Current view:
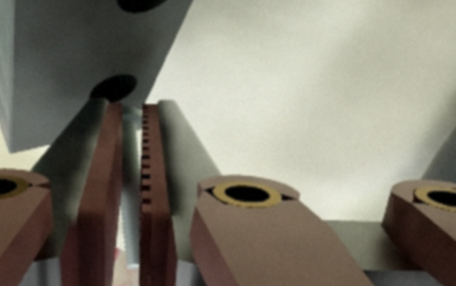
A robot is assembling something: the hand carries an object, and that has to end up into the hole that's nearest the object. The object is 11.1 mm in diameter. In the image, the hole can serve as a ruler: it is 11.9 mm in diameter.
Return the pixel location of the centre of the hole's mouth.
(113, 90)

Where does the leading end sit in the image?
(121, 111)

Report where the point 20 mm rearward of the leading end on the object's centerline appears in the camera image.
(131, 191)

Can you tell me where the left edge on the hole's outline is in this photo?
(89, 100)

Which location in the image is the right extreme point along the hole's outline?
(137, 79)

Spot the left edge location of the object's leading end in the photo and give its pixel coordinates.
(101, 114)

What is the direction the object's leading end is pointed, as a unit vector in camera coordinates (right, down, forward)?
[-0.12, -0.97, 0.20]

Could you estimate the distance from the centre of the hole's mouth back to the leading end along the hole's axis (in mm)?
4.6 mm

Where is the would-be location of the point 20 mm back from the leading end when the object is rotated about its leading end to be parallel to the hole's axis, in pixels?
(152, 186)

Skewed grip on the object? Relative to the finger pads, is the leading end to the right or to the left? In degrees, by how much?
Left, 8 degrees

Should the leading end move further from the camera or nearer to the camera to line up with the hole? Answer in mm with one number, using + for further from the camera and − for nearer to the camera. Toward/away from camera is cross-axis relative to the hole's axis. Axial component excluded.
-2.4

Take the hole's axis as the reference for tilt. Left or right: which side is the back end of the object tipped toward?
Left

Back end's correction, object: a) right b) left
a
